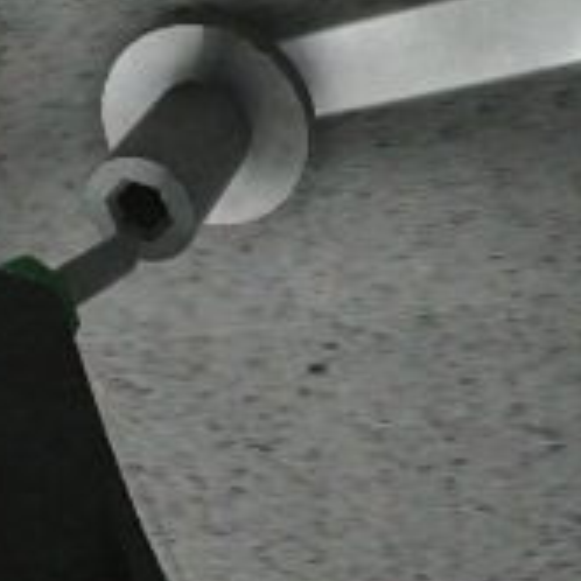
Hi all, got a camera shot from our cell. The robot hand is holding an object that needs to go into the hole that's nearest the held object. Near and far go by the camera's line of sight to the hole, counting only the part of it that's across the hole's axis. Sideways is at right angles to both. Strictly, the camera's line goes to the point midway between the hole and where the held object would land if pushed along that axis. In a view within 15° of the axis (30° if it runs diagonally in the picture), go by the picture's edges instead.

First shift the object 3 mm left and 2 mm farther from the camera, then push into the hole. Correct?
No. Swing the object's rear end 12.0 degrees right and 7.1 degrees farther from the camera, pivoting on its leading end. Then make that move, and push it straight in.
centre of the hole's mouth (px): (139, 210)
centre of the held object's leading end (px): (138, 244)
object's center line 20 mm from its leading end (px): (75, 282)
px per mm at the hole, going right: 5.6
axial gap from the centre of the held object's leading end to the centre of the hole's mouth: 10 mm
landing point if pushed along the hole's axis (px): (159, 216)
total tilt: 13.9 degrees
